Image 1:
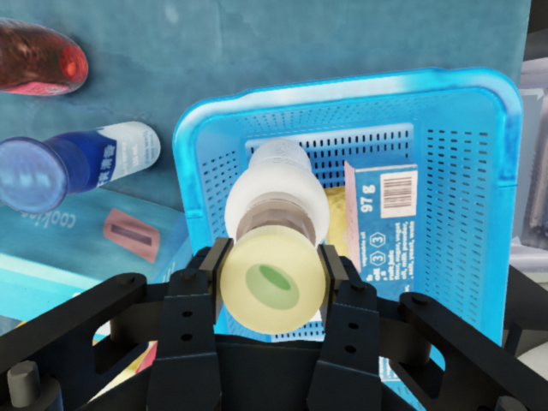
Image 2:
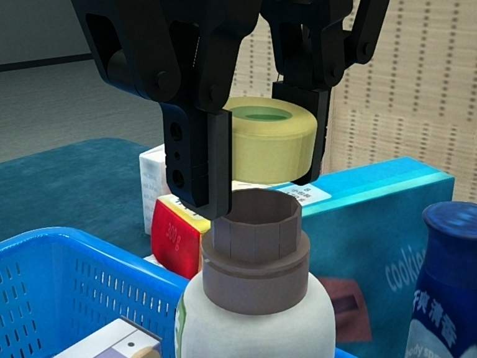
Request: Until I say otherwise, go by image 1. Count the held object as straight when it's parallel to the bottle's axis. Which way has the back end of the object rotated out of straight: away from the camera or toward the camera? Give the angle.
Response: Toward the camera, 7°
